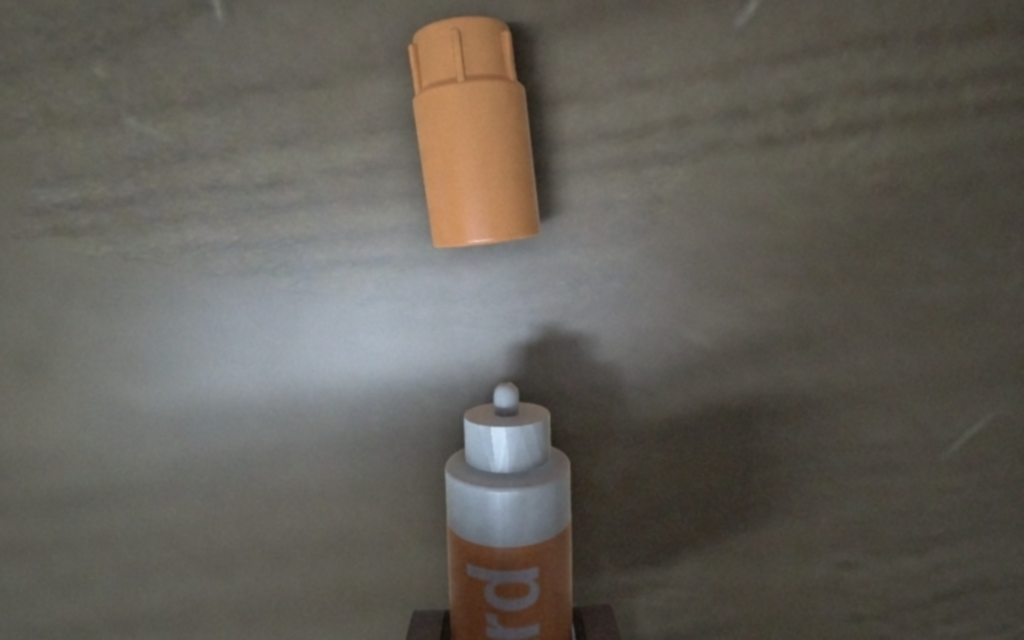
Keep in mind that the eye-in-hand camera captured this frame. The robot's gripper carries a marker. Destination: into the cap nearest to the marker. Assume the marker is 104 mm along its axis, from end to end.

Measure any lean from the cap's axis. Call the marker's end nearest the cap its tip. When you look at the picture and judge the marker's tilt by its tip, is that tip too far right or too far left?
The tip is too far right.
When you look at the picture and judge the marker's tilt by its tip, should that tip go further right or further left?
The tip should go further left.
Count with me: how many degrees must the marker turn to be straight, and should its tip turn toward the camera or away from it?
8 degrees, toward the camera.
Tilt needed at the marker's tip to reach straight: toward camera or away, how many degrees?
Toward, 8°
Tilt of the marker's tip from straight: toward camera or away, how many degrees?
Away, 8°
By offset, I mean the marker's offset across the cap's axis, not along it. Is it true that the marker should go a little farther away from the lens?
Yes
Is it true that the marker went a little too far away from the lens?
No
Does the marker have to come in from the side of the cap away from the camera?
No
